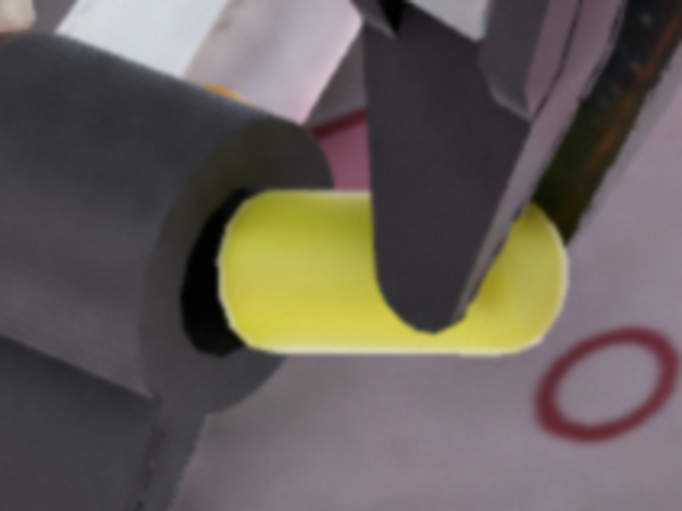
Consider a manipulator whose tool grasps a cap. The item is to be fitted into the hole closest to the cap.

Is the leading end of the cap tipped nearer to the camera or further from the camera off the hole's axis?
Further

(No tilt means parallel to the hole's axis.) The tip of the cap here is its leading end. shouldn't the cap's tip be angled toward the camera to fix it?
yes

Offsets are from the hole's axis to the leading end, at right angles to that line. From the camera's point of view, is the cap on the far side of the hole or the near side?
The near side

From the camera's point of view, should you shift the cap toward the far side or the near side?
The far side

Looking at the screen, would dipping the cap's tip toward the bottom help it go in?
No
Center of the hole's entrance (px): (240, 269)
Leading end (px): (268, 271)
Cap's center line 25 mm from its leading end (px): (494, 273)
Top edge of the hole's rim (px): (274, 182)
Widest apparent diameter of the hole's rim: 183 px
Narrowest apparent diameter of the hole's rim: 103 px
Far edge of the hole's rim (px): (287, 288)

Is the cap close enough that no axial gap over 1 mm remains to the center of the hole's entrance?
No
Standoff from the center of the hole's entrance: 5.9 mm
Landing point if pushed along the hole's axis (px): (217, 251)
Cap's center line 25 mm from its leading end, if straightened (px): (492, 361)
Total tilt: 18.0°
